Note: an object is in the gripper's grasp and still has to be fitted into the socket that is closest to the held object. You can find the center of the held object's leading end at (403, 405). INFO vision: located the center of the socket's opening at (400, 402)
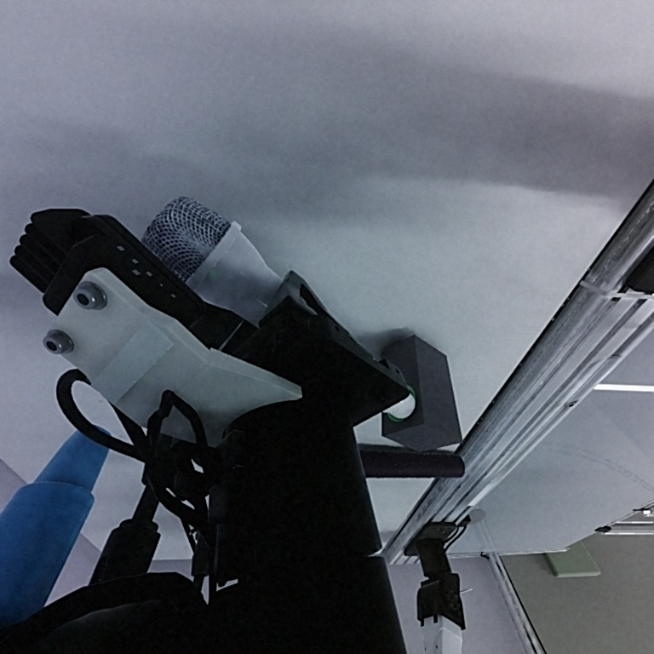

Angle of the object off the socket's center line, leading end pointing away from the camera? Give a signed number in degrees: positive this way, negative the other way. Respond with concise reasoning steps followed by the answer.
Leading end at (403, 405)
50 mm back along its center line: (370, 380)
If it were straight, that would be at (362, 385)
The difference has a component of 4.0 px closer to the camera
At about 0.71 px/mm, that's 4.0 / 0.71 = 5.6 mm
Its tail end leans asin(5.6 / 50) = 6° that way, so its leading end points farther from the camera
Final answer: 6
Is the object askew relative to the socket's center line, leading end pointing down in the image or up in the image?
Down
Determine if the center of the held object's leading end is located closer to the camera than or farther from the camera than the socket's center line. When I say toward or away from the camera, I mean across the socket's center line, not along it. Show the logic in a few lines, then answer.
Leading end at (403, 405), socket at (400, 402)
Gap along the axis ≈ 3.6 mm
Pushed straight in, it lands at (406, 407)
Its miss has a component of 7.1 px closer to the camera
Scale that way ≈ 0.78 px/mm
Offset = 7.1 / 0.78 = 9.1 mm
Final answer: Closer
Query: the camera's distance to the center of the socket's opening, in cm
28.9 cm
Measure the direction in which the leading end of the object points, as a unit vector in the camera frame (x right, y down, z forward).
[0.68, 0.55, 0.48]
